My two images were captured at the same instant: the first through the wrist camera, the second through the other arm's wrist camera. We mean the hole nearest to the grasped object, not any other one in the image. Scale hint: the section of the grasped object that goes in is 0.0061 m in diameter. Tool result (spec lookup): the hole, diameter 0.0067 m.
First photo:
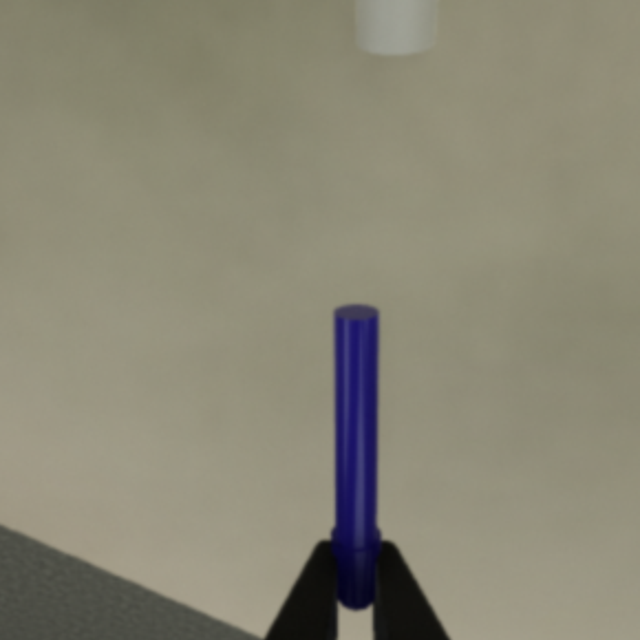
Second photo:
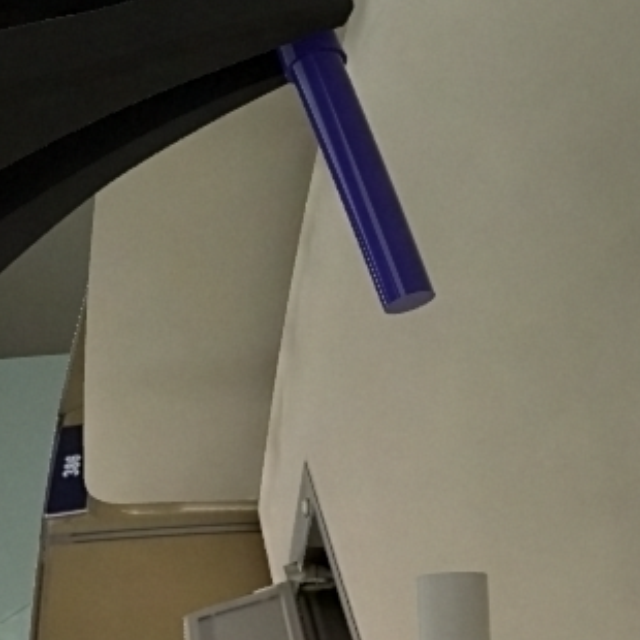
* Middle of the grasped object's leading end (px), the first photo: (356, 311)
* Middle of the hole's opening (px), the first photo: (395, 42)
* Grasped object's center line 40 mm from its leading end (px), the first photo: (356, 552)
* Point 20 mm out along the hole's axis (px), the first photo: (390, 214)
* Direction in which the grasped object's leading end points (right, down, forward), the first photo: [-0.02, -0.92, -0.40]
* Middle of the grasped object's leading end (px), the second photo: (409, 302)
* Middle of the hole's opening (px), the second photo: (451, 576)
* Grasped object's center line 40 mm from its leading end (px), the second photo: (308, 48)
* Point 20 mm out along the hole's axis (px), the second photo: (443, 409)
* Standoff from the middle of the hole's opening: 31.4 mm
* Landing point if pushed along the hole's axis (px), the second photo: (420, 571)
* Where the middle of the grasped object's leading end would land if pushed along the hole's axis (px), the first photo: (353, 59)

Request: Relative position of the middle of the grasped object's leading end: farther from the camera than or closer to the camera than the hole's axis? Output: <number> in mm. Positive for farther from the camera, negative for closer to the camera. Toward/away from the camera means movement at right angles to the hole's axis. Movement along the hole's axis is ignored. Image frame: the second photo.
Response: -6.0

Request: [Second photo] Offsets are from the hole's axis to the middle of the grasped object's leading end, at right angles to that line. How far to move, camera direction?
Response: 6.0 mm away from the camera.

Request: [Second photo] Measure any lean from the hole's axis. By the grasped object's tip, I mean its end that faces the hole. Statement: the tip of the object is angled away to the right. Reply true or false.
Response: true

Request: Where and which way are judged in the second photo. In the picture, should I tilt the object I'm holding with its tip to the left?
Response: Yes

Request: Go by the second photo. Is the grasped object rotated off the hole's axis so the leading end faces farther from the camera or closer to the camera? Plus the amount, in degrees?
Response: Farther, 7°

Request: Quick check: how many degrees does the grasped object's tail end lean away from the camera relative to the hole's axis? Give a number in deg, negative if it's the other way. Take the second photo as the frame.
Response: -7
